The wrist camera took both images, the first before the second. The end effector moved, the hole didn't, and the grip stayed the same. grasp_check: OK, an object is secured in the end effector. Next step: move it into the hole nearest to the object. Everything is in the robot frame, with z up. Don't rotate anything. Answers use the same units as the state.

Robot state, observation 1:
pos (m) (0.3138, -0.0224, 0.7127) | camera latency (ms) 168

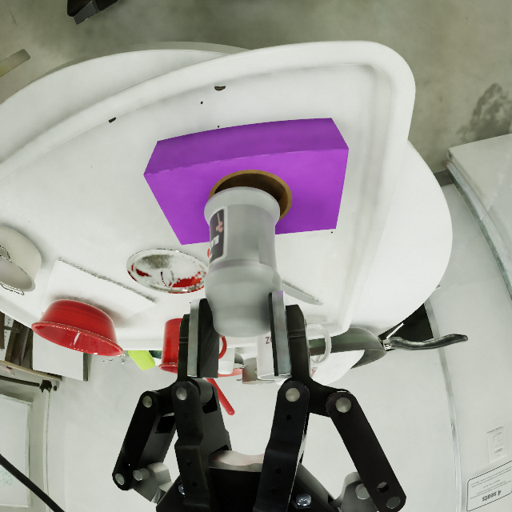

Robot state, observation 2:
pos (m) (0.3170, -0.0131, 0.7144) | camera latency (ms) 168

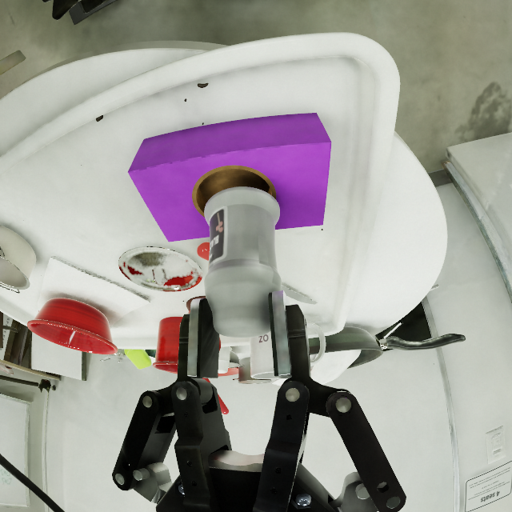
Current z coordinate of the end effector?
0.7144 m
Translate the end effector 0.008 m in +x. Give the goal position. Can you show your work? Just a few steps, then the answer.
Now at (0.3170, -0.0131, 0.7144)
Move by (0.0080, 0.0000, 0.0000)
x: 0.3170 + 0.0080 = 0.3250
y: -0.0131 + 0.0000 = -0.0131
z: 0.7144 + 0.0000 = 0.7144
So: (0.3250, -0.0131, 0.7144)
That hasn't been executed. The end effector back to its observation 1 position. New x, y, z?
(0.3138, -0.0224, 0.7127)
